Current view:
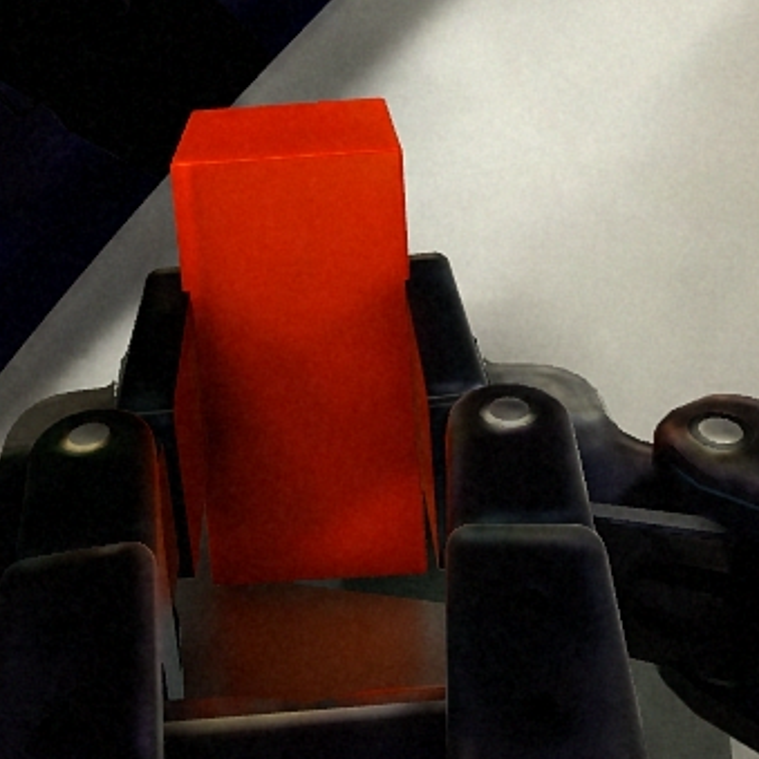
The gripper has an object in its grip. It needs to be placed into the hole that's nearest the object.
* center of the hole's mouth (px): (408, 533)
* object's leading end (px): (318, 518)
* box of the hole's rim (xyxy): [277, 471, 524, 610]
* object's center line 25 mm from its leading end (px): (305, 359)
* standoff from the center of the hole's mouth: 1.7 mm
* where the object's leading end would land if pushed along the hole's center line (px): (318, 528)
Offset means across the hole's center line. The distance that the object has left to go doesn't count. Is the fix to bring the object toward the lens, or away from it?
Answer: Toward the lens, 2.1 mm.
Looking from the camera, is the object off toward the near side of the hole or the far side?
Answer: Far side
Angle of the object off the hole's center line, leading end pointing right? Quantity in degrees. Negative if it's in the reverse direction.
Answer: 0
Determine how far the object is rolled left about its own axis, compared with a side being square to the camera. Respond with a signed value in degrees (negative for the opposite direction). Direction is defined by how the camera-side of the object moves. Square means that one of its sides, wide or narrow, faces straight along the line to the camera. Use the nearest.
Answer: 2
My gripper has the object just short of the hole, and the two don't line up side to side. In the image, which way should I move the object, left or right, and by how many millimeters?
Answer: Right, 12.9 mm
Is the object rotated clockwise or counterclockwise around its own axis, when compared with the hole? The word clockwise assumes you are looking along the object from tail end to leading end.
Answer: counterclockwise
